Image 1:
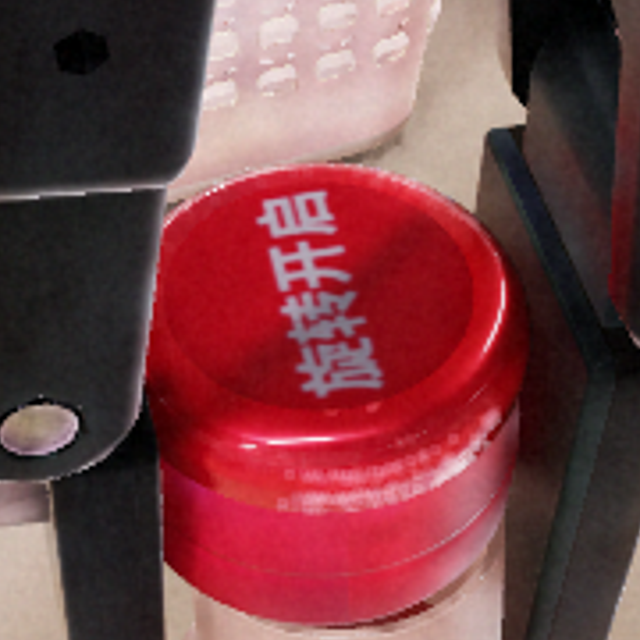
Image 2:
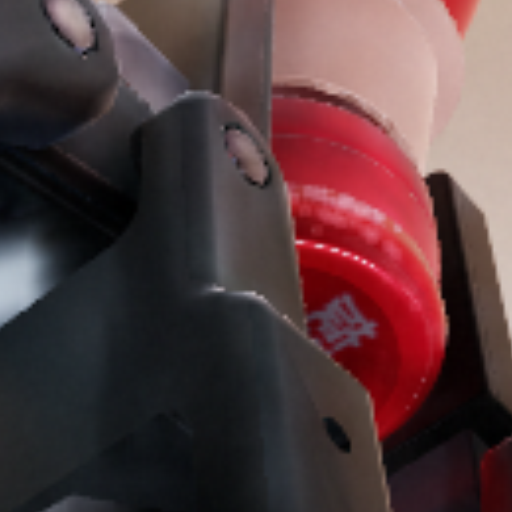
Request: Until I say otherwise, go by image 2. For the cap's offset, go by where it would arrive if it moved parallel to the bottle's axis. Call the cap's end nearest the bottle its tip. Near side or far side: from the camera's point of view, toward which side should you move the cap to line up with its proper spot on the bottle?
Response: Near side
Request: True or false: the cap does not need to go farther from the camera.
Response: True
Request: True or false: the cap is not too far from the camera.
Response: False
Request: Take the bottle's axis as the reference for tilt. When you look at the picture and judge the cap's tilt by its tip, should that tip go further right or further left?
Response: The tip should go further right.
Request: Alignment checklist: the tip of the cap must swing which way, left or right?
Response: right
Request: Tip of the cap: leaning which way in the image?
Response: Left
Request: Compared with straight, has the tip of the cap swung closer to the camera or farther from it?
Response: farther
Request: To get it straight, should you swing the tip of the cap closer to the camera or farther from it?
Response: closer
